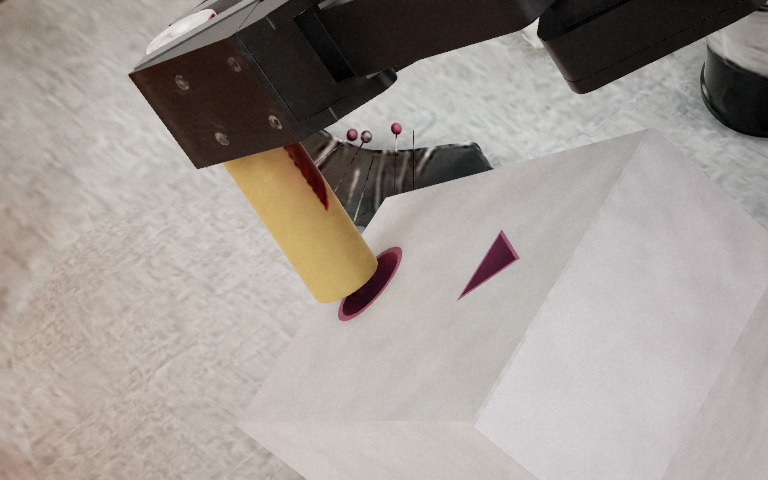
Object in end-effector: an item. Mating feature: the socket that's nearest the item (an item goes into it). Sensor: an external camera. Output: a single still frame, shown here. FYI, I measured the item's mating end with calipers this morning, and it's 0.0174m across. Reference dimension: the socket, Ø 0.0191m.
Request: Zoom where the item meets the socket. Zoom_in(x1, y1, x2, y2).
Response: zoom_in(190, 90, 450, 350)
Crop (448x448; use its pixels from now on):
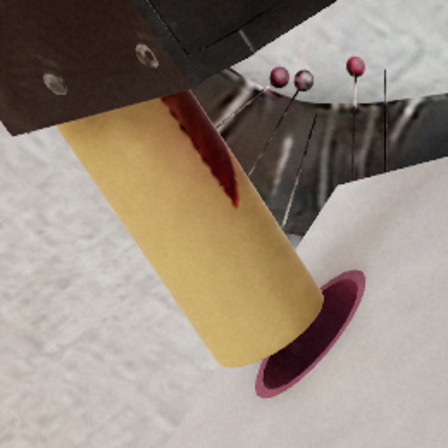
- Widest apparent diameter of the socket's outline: 139 px
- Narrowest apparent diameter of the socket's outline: 43 px
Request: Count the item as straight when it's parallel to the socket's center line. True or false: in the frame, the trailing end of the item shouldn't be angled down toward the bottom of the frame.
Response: False
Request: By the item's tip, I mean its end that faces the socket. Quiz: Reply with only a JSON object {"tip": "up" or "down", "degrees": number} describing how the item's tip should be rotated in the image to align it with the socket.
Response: {"tip": "up", "degrees": 16}
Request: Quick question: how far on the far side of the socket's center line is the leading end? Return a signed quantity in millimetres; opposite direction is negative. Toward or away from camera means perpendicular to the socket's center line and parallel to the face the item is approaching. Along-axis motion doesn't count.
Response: -1
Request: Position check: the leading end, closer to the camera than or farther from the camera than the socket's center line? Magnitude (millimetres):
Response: 1 mm closer
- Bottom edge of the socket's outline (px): (265, 388)
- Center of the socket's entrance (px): (310, 333)
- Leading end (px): (270, 328)
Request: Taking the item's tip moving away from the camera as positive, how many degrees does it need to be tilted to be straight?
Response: -5°
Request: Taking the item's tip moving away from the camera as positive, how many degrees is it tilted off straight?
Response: 5°
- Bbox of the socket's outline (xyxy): [262, 278, 357, 389]
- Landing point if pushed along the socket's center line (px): (298, 351)
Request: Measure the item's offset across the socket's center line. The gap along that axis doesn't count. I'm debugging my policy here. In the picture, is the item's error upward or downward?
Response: Downward
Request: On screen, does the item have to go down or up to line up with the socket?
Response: Up
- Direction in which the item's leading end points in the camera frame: [0.51, 0.78, 0.37]
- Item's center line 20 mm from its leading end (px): (192, 212)
